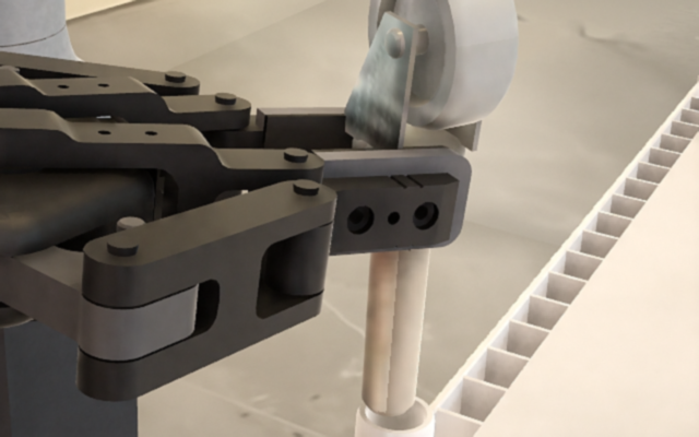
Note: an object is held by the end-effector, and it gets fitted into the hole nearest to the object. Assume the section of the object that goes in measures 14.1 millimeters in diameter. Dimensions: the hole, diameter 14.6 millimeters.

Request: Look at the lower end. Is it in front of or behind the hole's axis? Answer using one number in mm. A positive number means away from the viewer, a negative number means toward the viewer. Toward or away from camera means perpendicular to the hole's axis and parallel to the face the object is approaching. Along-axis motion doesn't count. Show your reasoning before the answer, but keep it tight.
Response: Lower end at (386,405), hole at (396,412)
Gap along the axis ≈ 3.1 mm
Pushed straight in, it lands at (385,415)
Its miss has a component of 4.4 px toward the viewer
Scale that way ≈ 2.24 px/mm
Offset = 4.4 / 2.24 = 2.0 mm
Answer: -2.0
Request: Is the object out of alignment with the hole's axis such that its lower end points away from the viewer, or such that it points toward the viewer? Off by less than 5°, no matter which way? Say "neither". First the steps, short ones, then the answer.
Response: If it were straight, the object would be seen about 56° from end-on
It's seen about 56° from end-on
Its tail end leans 56 - 56 = 0°
Answer: neither
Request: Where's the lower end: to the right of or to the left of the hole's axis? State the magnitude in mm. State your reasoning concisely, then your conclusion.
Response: Lower end at (386,405), hole at (396,412)
Gap along the axis ≈ 3.1 mm
Pushed straight in, it lands at (385,415)
Its miss has a component of 10.1 px to the left
Scale that way ≈ 3.91 px/mm
Offset = 10.1 / 3.91 = 2.6 mm
Answer: 2.6 mm left
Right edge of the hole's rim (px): (426,414)
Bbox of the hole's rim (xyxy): [366, 395, 425, 429]
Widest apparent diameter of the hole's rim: 59 px
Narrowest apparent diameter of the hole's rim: 34 px
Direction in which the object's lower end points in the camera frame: [-0.06, 0.90, 0.42]
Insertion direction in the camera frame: [-0.06, 0.90, 0.43]
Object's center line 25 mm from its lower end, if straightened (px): (393,320)
